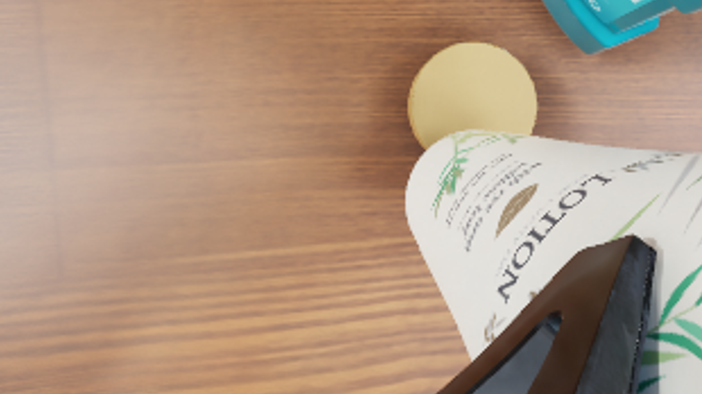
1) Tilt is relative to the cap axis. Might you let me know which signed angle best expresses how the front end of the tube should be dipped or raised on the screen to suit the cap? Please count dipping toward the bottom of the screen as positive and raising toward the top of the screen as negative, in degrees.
+3.6°
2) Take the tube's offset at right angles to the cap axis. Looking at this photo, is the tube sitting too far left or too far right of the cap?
It's sitting too far left.
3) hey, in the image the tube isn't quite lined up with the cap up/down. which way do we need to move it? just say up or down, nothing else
up
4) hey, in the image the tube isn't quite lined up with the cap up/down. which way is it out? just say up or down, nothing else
down
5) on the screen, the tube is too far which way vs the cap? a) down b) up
a
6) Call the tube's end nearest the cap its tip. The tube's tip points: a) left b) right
a
